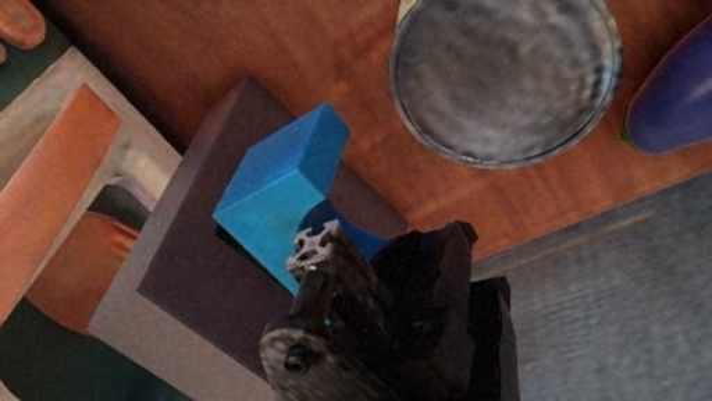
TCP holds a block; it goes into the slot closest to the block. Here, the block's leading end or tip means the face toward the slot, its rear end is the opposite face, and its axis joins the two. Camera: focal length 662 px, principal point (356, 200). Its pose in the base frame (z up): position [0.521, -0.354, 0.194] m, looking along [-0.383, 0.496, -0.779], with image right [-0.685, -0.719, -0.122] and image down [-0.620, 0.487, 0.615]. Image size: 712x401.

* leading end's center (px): (304, 255)
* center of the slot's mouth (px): (298, 259)
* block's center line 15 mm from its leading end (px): (346, 236)
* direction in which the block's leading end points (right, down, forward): [-0.77, 0.37, 0.52]
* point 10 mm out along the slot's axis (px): (318, 245)
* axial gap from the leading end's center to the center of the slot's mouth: 27 mm
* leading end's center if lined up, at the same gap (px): (356, 221)
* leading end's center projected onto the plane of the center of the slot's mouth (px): (241, 296)
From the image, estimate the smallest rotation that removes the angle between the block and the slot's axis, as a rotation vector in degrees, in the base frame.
[5, 0, 6]
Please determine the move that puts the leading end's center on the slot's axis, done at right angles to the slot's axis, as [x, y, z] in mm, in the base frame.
[-15.5, 0.0, -29.5]
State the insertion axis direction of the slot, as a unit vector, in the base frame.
[0.00, 1.00, 0.00]
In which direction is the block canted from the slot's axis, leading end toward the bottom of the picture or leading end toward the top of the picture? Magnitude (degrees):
7 degrees up
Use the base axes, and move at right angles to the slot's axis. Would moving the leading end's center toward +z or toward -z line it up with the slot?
-z
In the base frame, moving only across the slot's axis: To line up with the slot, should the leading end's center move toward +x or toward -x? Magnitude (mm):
16 mm -x
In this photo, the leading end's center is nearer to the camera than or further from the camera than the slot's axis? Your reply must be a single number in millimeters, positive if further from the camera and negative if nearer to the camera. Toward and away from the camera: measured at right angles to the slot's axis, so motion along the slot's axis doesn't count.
-33
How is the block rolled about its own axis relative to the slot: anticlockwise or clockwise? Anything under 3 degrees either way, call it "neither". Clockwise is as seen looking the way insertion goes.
neither
